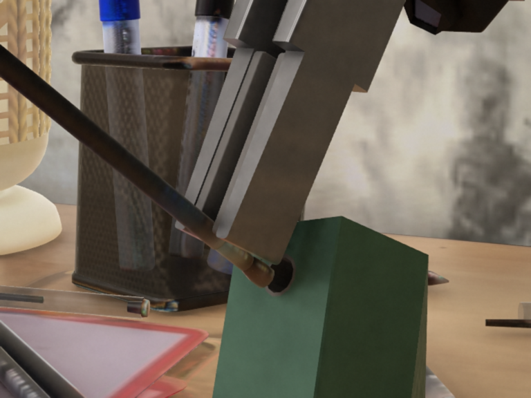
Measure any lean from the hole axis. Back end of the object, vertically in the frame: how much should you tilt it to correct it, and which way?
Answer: 14°, down
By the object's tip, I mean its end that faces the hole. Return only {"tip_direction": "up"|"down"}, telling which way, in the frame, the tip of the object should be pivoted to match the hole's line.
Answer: {"tip_direction": "up"}
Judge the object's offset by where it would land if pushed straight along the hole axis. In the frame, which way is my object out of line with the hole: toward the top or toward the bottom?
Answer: bottom
